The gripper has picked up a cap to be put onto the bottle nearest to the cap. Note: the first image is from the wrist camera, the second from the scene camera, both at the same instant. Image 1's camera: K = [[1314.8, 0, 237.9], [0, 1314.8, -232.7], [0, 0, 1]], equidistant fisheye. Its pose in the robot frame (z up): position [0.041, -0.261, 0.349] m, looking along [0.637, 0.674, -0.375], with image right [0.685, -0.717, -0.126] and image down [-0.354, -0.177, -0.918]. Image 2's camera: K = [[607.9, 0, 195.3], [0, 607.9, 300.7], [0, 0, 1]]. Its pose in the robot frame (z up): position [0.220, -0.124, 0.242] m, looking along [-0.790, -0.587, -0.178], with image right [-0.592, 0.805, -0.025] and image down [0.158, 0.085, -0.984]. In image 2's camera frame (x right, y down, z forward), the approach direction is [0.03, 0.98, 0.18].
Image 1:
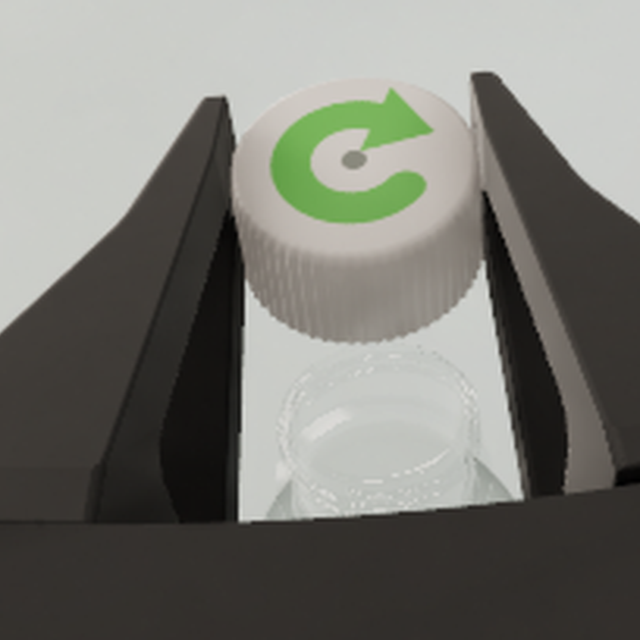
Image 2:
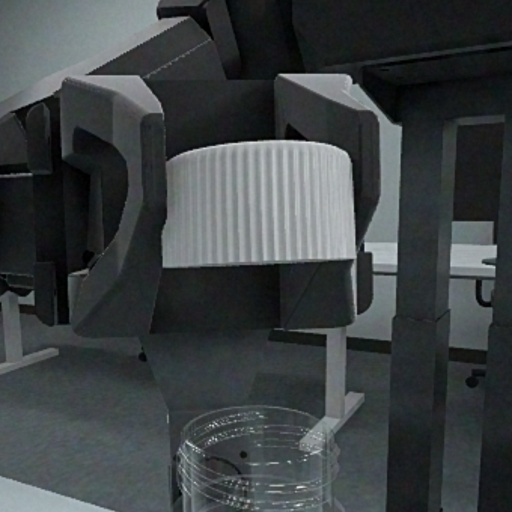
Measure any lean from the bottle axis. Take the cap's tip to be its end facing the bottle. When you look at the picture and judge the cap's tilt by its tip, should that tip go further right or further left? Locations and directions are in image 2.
The tip should go further left.
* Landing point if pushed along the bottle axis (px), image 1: (377, 394)
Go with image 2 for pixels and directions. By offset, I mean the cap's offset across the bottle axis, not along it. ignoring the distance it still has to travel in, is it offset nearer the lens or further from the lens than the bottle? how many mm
nearer the lens, 3 mm
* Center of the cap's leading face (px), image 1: (362, 246)
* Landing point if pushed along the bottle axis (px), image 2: (259, 436)
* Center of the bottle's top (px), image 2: (257, 430)
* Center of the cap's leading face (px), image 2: (257, 263)
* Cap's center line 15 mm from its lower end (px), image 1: (355, 170)
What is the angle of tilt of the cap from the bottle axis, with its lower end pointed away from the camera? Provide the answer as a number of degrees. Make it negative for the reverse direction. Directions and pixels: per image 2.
-8
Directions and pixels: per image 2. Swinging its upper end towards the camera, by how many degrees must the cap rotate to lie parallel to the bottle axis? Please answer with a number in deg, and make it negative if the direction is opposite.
8
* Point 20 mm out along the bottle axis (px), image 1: (368, 315)
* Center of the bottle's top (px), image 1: (377, 408)
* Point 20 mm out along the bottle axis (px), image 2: (256, 321)
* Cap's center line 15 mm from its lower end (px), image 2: (254, 172)
